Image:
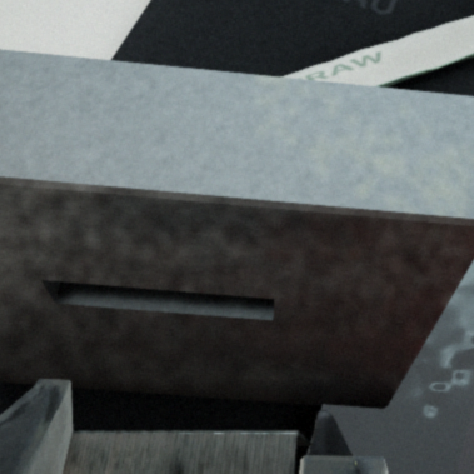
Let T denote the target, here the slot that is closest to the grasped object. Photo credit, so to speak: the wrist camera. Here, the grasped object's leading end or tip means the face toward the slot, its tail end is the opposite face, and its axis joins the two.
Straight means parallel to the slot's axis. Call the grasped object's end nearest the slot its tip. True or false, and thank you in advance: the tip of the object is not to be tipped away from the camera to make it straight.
True
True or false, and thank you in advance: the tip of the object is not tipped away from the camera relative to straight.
False
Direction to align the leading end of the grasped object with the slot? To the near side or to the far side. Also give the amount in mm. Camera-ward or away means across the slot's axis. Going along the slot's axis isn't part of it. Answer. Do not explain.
21.1 mm to the far side
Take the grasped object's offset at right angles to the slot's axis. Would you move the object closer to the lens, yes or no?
No
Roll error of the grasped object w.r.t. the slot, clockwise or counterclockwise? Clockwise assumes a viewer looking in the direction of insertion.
Counterclockwise
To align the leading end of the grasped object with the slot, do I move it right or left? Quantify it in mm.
5.9 mm left
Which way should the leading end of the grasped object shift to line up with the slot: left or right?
Left
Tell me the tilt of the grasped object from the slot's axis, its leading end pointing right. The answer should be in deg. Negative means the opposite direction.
1
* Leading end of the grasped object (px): (184, 435)
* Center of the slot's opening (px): (162, 301)
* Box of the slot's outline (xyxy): [41, 280, 274, 320]
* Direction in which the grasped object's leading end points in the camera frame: [0.05, -0.81, 0.59]
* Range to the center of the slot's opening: 13.8 cm
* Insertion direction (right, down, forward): [0.05, -0.83, 0.56]
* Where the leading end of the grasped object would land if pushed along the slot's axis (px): (212, 256)
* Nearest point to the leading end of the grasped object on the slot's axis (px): (133, 460)
